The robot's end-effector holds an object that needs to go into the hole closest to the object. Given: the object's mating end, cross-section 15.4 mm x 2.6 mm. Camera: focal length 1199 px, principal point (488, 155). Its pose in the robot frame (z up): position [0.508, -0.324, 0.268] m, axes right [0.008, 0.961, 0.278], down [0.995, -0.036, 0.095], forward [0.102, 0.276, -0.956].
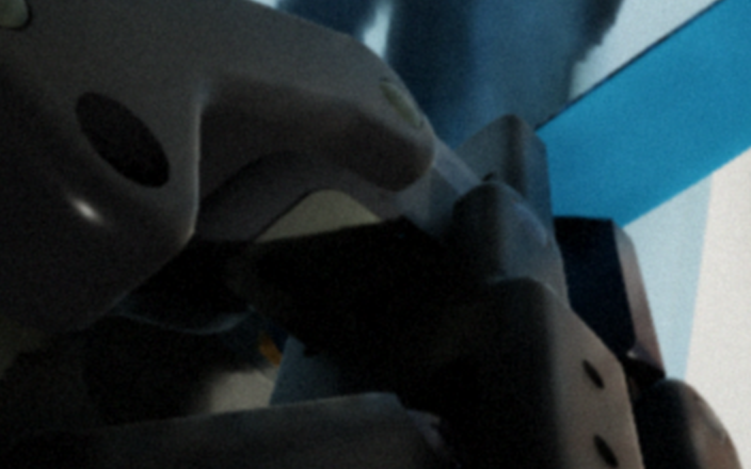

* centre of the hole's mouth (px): (305, 376)
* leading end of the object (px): (288, 355)
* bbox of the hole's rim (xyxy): [258, 332, 349, 419]
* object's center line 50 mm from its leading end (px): (537, 191)
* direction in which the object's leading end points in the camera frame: [-0.74, 0.51, 0.44]
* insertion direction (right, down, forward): [-0.70, 0.60, 0.38]
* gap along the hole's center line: 1.7 mm
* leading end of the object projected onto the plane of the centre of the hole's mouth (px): (281, 361)
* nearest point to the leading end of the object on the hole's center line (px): (312, 370)

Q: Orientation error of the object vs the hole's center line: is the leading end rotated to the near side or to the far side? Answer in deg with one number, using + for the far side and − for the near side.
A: 4

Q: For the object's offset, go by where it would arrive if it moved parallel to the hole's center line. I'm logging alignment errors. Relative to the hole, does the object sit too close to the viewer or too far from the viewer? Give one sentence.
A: It sits too close to the viewer.

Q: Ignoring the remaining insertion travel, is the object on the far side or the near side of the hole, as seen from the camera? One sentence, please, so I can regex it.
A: It is on the near side.

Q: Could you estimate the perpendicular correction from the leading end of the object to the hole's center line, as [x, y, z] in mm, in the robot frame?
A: [2.8, 3.6, -0.8]

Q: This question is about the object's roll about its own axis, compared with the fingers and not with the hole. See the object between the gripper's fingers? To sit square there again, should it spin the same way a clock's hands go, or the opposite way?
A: It should spin the opposite way to a clock's hands, by 7°.

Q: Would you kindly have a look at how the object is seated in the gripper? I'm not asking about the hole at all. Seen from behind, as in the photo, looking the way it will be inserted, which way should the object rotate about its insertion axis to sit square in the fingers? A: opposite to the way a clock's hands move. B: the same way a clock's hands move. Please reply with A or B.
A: A

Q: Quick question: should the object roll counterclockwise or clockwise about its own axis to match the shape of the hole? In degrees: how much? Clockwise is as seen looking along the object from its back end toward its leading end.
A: counterclockwise, 10°

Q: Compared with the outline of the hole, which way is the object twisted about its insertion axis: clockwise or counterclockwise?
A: It's twisted clockwise.

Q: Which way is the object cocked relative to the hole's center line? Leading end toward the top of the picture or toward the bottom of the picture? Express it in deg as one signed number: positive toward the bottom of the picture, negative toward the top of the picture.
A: -5

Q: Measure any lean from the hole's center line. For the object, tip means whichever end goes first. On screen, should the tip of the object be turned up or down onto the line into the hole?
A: down

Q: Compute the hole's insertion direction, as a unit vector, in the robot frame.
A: [0.63, -0.59, -0.50]
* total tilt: 7°
